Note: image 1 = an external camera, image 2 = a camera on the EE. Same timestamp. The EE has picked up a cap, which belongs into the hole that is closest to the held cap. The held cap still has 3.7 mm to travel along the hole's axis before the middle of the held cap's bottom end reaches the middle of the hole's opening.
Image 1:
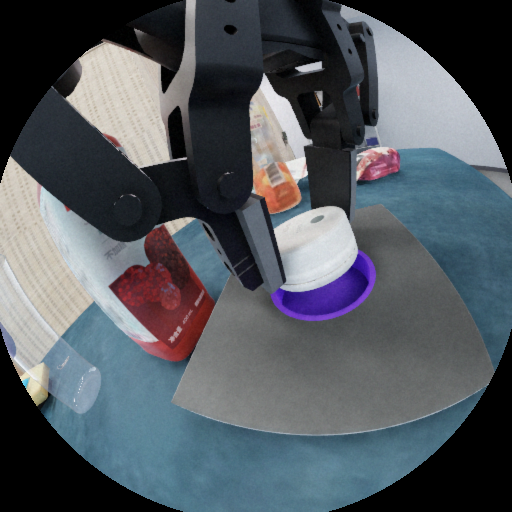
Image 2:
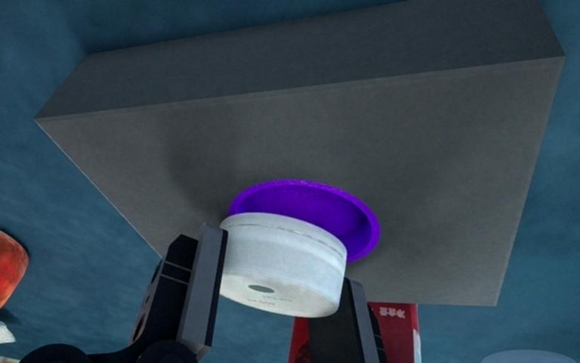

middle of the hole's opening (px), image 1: [321, 275]
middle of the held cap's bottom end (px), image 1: [314, 260]
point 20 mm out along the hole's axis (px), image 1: [310, 235]
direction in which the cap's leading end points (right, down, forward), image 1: [0.49, 0.81, 0.32]
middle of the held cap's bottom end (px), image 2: [282, 242]
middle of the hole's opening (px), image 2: [302, 228]
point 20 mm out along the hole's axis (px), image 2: [293, 288]
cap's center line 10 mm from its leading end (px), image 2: [275, 272]
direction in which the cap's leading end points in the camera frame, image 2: [0.21, -0.85, 0.49]
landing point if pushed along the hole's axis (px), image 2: [284, 232]
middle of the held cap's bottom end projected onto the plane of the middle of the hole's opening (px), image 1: [316, 267]
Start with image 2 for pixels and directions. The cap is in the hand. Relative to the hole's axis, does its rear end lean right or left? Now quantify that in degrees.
2.7 degrees left
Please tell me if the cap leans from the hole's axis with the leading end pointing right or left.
right
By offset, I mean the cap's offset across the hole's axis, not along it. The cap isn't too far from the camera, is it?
Yes, it is.
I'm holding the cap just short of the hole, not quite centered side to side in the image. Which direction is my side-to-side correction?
Rightward.
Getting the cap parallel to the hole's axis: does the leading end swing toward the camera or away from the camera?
away
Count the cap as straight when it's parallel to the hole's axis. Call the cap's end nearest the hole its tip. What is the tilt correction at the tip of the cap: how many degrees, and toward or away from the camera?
9.8° away from the camera
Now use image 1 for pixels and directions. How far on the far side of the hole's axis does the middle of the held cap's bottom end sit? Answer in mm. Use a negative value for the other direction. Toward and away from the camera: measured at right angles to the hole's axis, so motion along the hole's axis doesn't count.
6.4
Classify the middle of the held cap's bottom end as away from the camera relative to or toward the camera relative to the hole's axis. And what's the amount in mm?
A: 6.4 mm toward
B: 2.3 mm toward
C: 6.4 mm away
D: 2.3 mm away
C
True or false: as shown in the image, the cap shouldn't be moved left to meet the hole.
True
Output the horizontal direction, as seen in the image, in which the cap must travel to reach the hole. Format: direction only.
right
